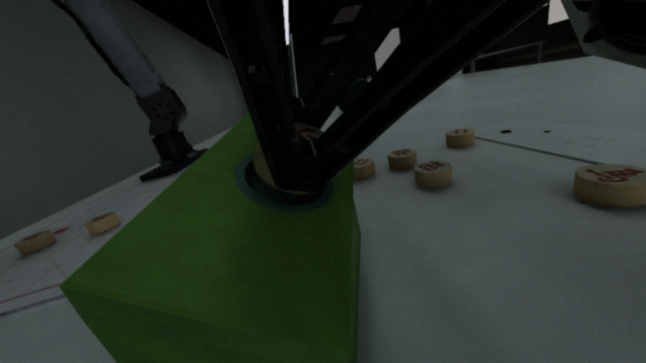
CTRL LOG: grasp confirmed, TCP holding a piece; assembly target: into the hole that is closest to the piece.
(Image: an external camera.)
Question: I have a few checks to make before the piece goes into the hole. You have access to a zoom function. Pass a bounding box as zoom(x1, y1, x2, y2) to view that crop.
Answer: zoom(180, 90, 340, 250)
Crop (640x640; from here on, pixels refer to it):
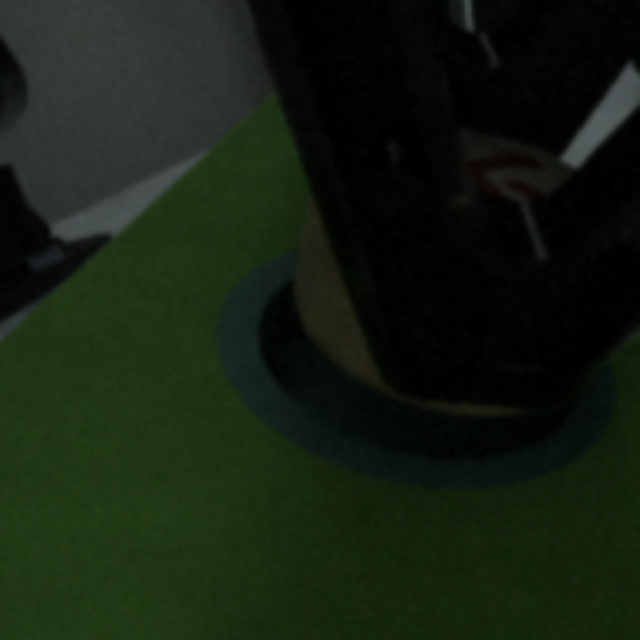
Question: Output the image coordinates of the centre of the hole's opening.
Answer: [427, 346]
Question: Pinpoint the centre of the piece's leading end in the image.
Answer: [444, 321]
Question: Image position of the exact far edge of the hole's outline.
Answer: [447, 264]
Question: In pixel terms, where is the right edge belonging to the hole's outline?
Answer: [582, 382]
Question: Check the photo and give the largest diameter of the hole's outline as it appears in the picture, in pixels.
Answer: 329 px
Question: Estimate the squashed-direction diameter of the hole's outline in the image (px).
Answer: 192 px
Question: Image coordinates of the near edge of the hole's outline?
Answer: [401, 453]
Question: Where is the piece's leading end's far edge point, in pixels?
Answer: [461, 247]
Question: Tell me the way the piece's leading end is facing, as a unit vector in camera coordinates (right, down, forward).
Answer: [-0.31, 0.76, 0.57]
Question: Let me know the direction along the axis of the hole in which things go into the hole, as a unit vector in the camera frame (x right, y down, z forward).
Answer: [-0.27, 0.77, 0.57]
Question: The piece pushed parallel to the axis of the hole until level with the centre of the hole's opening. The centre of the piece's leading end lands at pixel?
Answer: [438, 347]
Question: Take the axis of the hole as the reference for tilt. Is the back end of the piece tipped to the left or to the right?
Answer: right
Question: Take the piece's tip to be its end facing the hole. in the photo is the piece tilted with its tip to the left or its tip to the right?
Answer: left
